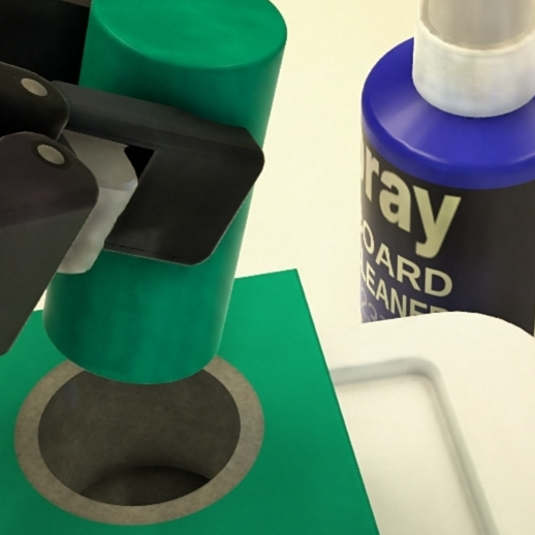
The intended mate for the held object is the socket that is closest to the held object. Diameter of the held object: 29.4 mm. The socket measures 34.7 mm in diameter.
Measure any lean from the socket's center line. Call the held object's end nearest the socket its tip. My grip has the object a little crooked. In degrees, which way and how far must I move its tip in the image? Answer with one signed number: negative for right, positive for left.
-12.8°
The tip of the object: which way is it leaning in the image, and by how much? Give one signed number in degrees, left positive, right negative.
12.8°
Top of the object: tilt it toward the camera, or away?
Toward
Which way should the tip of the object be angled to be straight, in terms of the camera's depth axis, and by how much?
Away from the camera, 6.3°
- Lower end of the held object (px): (131, 328)
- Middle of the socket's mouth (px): (139, 428)
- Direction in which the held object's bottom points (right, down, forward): [-0.19, 0.78, 0.60]
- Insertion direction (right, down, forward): [0.02, 0.70, 0.71]
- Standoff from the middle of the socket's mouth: 23.8 mm
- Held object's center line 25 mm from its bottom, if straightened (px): (120, 215)
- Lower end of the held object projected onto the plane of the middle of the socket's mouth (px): (141, 425)
